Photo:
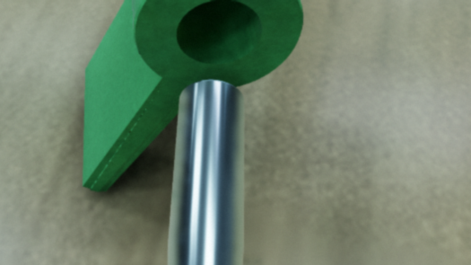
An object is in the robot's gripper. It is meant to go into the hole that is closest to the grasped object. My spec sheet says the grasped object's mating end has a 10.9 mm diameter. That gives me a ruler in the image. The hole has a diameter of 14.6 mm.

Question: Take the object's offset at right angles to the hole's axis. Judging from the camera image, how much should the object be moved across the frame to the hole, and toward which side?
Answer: 3 mm toward the right
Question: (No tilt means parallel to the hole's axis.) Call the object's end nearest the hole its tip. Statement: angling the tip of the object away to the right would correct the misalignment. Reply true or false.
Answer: false
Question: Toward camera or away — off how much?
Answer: 4 mm away from the camera.
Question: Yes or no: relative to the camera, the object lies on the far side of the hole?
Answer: Yes
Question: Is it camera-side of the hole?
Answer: No.
